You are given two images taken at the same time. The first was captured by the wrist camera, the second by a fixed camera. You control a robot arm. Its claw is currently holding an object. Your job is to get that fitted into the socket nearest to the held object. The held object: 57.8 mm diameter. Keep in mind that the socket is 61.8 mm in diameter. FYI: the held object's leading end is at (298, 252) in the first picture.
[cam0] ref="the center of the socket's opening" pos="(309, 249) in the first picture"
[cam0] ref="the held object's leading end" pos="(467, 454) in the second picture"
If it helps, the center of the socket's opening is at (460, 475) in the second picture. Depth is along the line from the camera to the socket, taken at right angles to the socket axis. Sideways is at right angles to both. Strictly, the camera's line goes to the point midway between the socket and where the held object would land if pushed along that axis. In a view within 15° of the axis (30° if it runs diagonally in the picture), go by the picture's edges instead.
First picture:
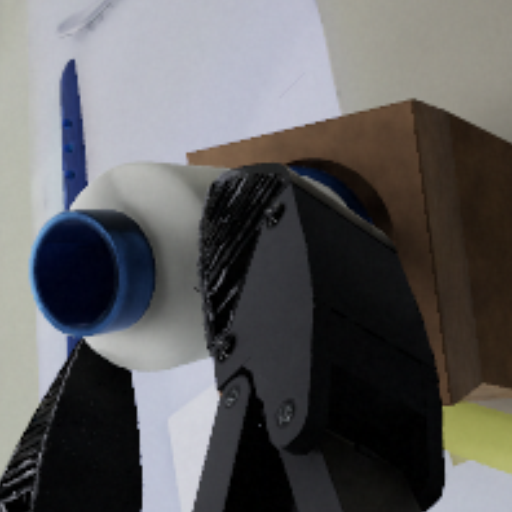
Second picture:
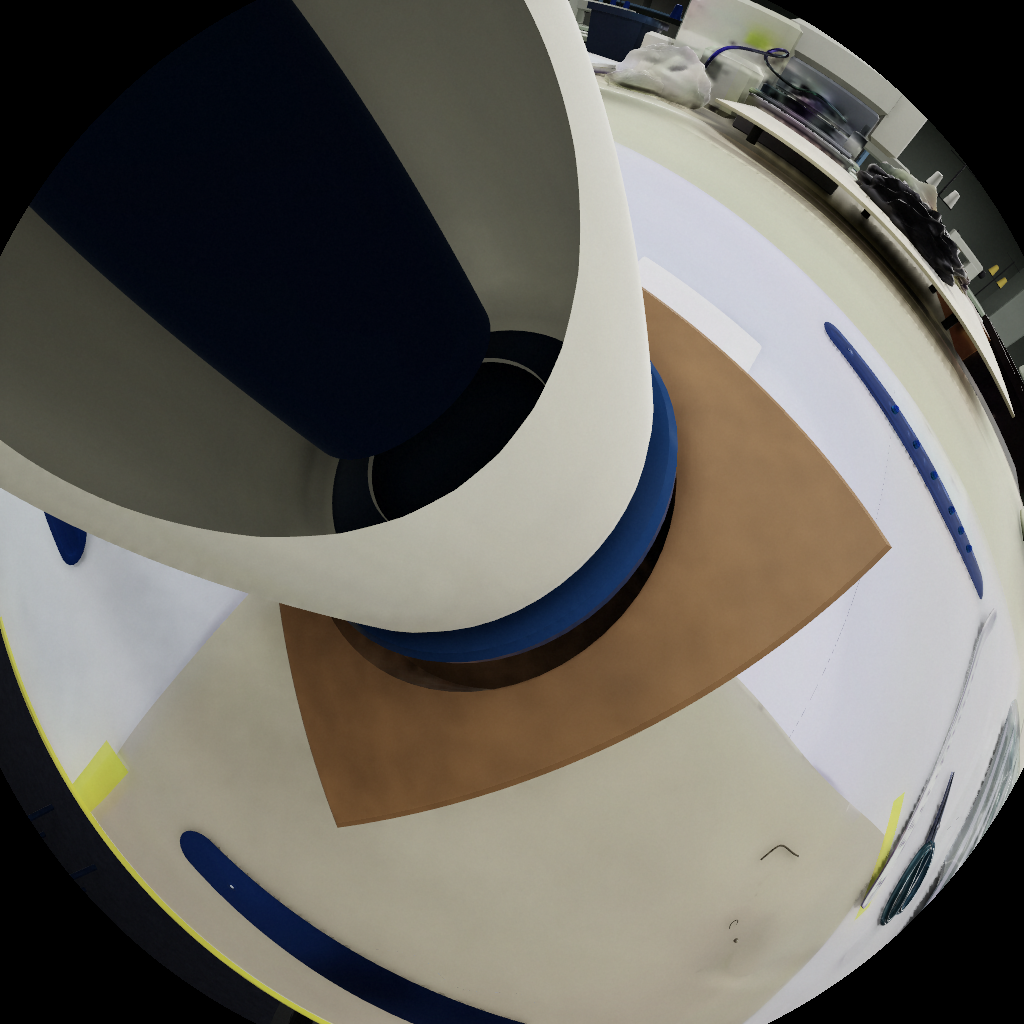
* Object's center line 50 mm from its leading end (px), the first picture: (220, 260)
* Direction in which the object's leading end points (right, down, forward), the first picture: [0.53, -0.09, 0.84]
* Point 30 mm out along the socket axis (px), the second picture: (328, 339)
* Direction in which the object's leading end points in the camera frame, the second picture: [0.33, 0.38, 0.86]
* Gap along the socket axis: 2.7 mm
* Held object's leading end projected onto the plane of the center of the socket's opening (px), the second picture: (475, 463)
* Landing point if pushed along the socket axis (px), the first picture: (302, 251)

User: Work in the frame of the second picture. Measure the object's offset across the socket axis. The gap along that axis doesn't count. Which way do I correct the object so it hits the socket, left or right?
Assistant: left

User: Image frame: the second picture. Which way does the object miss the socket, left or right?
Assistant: right

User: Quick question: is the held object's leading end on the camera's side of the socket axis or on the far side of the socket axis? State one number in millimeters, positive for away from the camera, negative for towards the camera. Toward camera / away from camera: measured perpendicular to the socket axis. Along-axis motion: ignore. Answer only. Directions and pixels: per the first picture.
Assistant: 2.8

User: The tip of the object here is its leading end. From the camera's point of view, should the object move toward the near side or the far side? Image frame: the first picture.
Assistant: Toward the near side.
